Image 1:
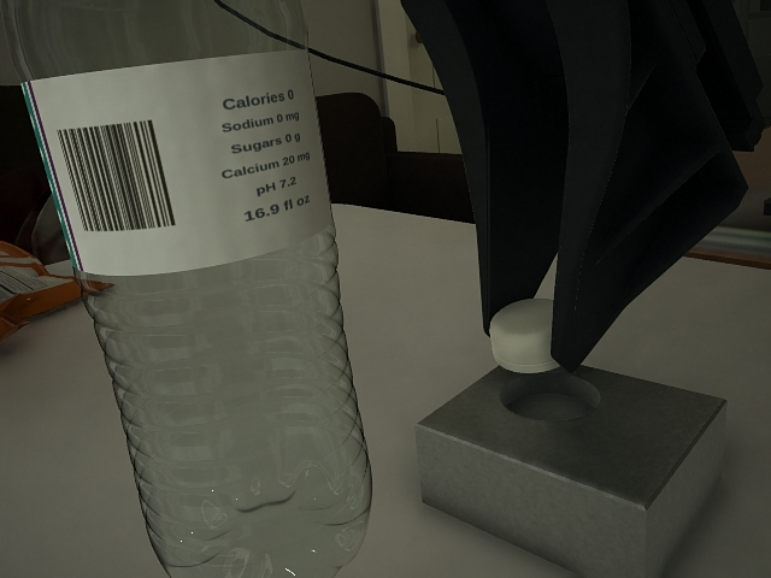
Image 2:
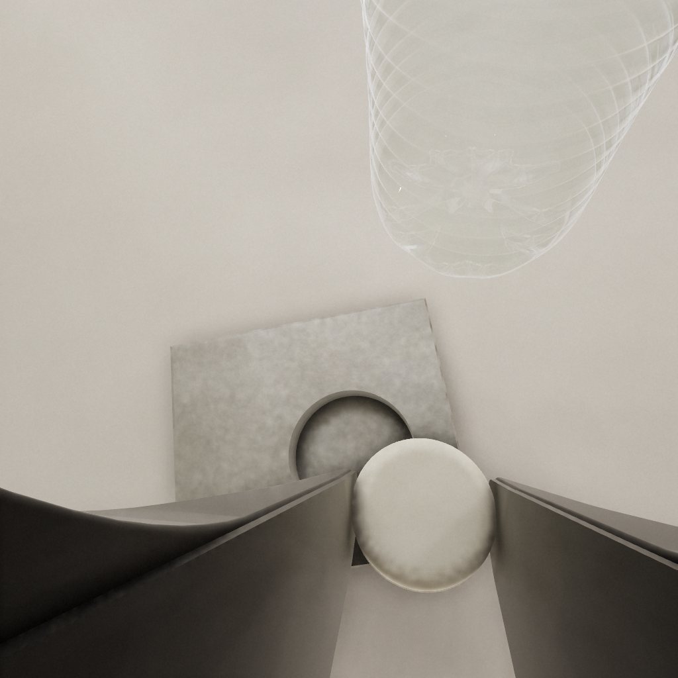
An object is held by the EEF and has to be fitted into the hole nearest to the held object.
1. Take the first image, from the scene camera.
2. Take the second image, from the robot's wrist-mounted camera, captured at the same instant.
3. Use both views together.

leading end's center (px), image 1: (535, 348)
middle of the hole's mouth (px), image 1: (549, 395)
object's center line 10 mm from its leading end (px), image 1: (530, 323)
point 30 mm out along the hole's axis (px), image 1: (546, 306)
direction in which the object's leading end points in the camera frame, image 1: [0.25, 0.87, 0.43]
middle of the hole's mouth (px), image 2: (351, 453)
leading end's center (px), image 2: (420, 515)
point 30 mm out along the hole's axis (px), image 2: (332, 444)
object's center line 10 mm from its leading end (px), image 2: (422, 508)
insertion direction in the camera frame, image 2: [0.14, 0.29, 0.95]
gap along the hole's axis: 6.9 mm
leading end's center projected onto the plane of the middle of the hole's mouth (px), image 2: (419, 513)
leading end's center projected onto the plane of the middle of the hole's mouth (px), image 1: (536, 366)
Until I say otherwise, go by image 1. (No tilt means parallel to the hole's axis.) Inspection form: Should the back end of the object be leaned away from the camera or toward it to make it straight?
The back end should be leaned 9° away from the camera.
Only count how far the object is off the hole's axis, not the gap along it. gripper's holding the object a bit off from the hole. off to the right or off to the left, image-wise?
to the left
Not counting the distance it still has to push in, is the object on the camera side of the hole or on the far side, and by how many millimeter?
On the far side, 20.0 mm.
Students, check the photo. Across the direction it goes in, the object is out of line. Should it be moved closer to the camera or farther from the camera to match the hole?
Closer
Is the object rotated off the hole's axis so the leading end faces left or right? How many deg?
7° right
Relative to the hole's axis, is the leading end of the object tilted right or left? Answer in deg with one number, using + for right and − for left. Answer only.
+7
